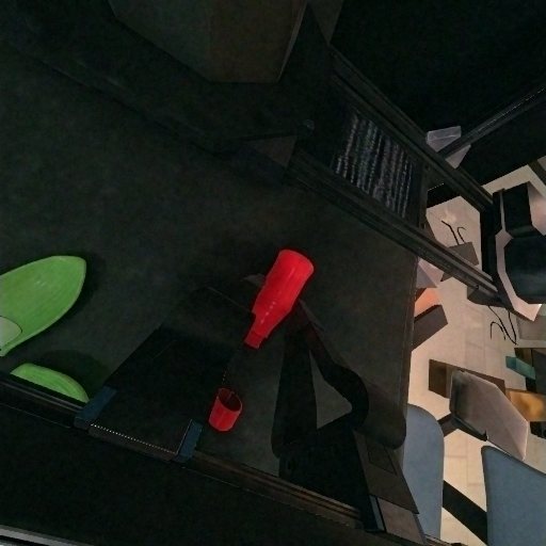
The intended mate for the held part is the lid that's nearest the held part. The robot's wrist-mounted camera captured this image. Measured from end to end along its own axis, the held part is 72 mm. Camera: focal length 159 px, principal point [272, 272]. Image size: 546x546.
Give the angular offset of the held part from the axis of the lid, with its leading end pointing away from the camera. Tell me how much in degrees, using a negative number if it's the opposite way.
-1
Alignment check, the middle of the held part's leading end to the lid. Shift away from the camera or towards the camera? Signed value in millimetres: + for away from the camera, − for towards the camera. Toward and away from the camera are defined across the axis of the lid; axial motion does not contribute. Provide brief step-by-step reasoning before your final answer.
Leading end at [248, 341], lid at [229, 399]
Gap along the axis ≈ 38.1 mm
Pushed straight in, it lands at [216, 394]
Its miss has a component of 3.4 px towards the camera
Scale that way ≈ 0.92 px/mm
Offset = 3.4 / 0.92 = 3.7 mm
Answer: +3.7
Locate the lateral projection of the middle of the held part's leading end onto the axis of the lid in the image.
[260, 347]
